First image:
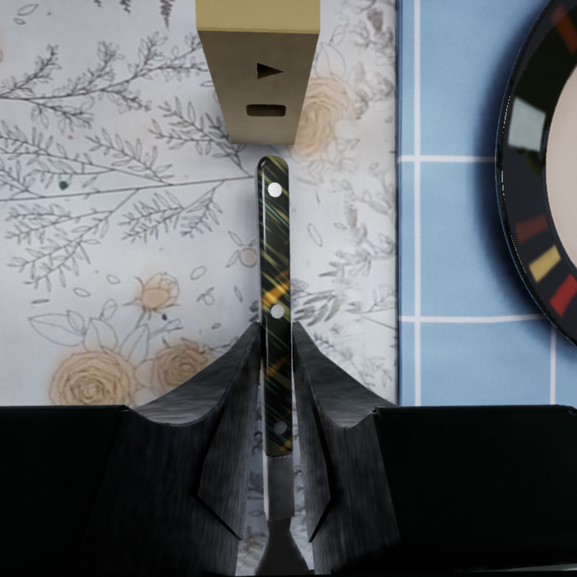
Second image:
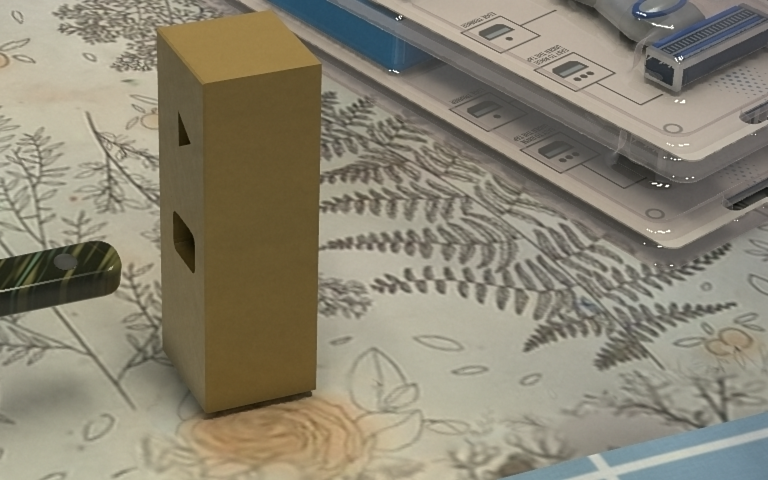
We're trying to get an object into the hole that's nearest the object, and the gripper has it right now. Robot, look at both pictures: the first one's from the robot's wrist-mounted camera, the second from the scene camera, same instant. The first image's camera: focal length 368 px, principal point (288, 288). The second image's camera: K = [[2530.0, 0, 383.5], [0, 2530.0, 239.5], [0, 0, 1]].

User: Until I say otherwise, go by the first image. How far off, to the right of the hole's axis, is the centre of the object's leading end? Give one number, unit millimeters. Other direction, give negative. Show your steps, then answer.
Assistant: Leading end at (271, 157), hole at (266, 110)
Gap along the axis ≈ 16.8 mm
Pushed straight in, it lands at (270, 112)
Its miss has a component of 4.6 px to the right
Scale that way ≈ 2.64 px/mm
Offset = 4.6 / 2.64 = 1.7 mm
=> 1.7
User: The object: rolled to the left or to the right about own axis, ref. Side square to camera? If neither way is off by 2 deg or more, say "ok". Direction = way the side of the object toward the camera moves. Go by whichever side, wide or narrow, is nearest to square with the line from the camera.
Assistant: right
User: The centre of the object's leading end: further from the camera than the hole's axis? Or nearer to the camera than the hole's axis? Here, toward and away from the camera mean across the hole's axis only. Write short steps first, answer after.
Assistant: The first image: leading end at (271, 157), hole at (266, 110)
The second image: leading end at (118, 264), hole at (183, 241)
Let g be the gap along the axis, d the offset away from the first image's camera, and s the offset to the right in the first image
s ≈ 1.7 mm
In the first image it looks 16.2 mm out along the axis: 0.93 g + 0.37 d = 16.2
In the second image it looks 2.3 mm across the axis (down is positive): 0.86 d + 0.52 s = 2.3
Solving: g = 16.8 mm, d = 1.6 mm
=> further
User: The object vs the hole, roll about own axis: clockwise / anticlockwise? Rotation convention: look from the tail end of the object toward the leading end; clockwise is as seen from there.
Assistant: clockwise
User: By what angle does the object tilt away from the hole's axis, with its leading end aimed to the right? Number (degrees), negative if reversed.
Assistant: -1
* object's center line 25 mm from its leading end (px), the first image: (272, 223)
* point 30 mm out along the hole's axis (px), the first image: (267, 191)
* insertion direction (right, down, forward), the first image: [-0.01, -1.00, -0.07]
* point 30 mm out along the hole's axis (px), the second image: (61, 265)
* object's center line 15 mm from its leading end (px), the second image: (56, 276)
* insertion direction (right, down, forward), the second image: [0.91, -0.18, 0.37]
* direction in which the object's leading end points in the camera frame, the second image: [0.91, -0.19, 0.38]
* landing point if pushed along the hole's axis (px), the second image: (186, 251)
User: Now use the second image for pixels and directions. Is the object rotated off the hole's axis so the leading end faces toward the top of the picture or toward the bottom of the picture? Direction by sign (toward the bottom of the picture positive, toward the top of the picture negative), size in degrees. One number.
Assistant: 0
